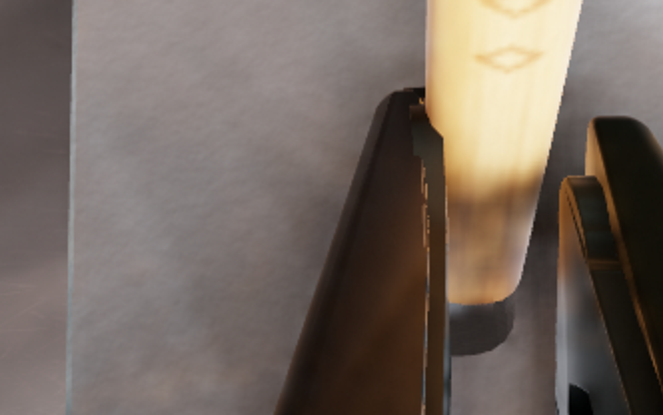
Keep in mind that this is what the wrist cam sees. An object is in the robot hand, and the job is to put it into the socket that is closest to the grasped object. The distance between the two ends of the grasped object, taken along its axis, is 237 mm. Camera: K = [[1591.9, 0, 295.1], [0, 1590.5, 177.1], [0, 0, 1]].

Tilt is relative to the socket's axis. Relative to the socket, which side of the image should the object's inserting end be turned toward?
Right

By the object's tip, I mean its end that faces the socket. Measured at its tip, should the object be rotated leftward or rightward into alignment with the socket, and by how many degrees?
Rightward, 5°

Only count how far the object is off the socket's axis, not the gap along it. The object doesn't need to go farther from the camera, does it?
No, it doesn't.

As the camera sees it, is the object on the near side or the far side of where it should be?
the far side

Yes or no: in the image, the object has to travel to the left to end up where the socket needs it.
Yes

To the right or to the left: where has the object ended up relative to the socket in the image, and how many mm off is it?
To the right, 1.4 mm

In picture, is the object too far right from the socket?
Yes
